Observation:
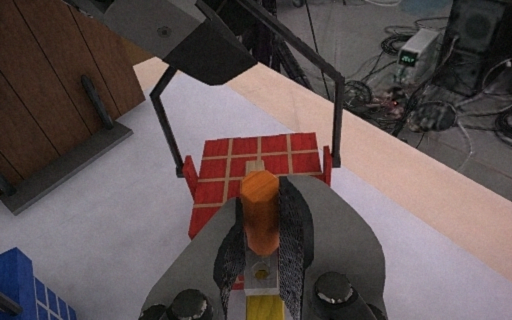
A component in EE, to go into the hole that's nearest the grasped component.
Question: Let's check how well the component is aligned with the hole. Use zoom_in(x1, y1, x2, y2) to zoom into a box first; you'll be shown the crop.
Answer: zoom_in(220, 200, 320, 300)
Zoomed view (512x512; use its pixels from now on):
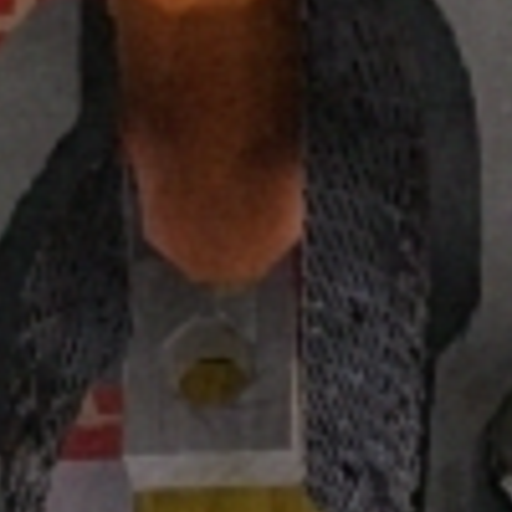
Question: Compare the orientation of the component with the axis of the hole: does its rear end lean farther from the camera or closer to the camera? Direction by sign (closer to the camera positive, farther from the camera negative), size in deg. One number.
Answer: 8
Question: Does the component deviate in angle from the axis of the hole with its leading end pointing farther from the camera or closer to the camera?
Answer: farther
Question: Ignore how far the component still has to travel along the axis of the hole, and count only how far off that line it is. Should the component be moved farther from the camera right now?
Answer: No
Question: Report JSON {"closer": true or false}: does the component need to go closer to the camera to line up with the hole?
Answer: {"closer": true}
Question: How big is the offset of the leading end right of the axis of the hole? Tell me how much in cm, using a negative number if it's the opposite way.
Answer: 0.34
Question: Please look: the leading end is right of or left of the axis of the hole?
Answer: right
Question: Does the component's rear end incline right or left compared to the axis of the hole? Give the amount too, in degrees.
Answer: 2° right
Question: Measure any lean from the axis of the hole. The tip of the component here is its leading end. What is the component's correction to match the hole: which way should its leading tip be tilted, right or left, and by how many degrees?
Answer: Right, 2 degrees
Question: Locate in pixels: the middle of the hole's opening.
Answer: (208, 363)
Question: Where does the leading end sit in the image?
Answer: (229, 279)
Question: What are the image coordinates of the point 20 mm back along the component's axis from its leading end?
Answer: (222, 184)
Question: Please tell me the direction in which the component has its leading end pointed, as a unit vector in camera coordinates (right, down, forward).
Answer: [0.05, 0.61, 0.79]
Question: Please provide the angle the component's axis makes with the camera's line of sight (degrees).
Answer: 22
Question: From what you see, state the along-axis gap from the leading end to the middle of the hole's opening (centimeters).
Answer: 1.18
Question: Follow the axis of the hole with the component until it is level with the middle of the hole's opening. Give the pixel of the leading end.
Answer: (241, 343)
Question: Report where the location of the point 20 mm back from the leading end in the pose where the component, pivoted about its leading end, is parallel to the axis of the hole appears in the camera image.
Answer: (206, 155)
